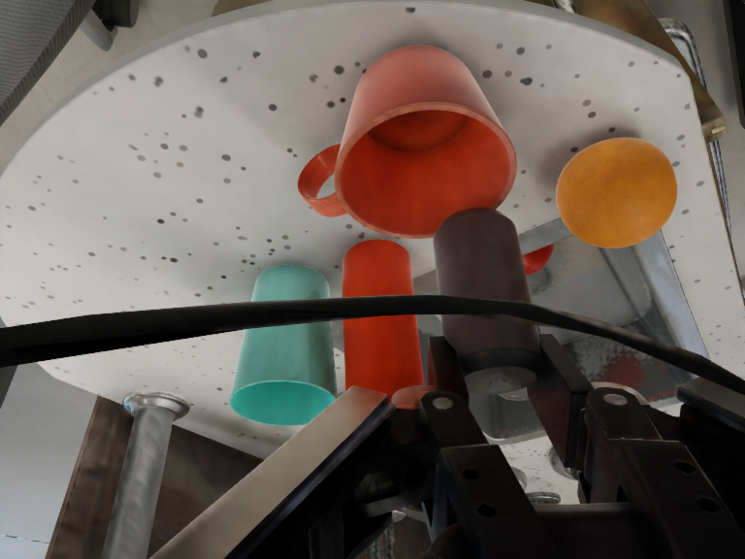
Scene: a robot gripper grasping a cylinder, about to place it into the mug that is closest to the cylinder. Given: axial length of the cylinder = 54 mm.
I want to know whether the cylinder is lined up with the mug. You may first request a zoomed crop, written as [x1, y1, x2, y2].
[240, 10, 650, 420]
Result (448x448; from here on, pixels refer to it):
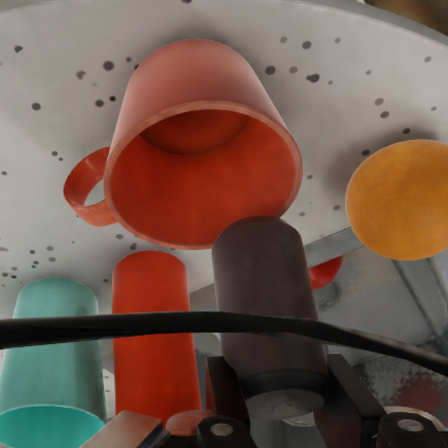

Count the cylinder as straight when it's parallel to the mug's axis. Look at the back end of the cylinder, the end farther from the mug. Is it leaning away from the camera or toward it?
Away

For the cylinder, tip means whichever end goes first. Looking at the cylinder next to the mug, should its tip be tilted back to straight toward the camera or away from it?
Its tip should be tilted back away from the camera.

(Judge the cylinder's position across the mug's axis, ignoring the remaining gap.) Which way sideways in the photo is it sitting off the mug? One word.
right

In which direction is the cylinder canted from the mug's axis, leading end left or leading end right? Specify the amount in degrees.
right, 1.1 degrees

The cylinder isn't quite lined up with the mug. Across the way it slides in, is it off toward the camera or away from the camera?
away

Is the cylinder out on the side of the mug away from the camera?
Yes

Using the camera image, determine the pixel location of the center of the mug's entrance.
[202, 186]

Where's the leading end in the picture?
[254, 238]

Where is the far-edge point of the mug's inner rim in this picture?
[213, 245]

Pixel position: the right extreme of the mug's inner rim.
[295, 169]

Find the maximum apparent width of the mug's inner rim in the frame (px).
185 px

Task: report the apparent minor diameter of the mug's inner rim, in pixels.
136 px

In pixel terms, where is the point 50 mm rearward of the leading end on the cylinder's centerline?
[278, 390]

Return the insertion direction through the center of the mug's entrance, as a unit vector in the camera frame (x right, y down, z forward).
[-0.03, -0.80, 0.60]

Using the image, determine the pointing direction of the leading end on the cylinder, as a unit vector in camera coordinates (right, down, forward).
[-0.03, -0.85, 0.52]

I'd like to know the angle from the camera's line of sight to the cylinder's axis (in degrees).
54.4 degrees

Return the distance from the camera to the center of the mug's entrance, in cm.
18.1 cm

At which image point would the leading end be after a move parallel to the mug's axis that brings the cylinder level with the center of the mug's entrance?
[251, 223]
